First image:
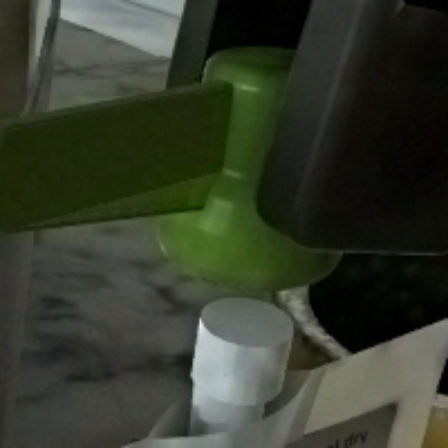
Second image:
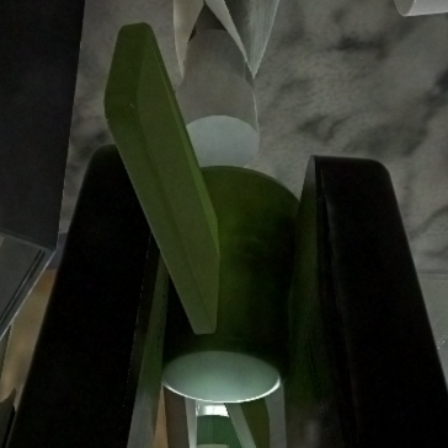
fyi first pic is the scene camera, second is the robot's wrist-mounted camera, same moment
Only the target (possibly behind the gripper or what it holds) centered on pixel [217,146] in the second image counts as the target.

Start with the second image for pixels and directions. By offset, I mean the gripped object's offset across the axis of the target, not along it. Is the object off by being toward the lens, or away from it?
Away from the lens, 2 mm.
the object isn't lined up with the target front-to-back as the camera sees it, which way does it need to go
forward, toward the camera
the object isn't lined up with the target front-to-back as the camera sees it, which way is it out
back, away from the camera
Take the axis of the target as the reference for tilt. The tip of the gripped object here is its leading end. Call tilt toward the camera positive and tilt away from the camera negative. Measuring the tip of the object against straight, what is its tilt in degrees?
-2°
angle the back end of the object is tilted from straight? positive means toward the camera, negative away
+2°
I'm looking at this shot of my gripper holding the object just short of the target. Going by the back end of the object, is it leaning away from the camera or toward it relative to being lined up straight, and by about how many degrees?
Toward the camera, 2°
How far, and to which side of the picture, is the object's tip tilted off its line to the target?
4° to the right
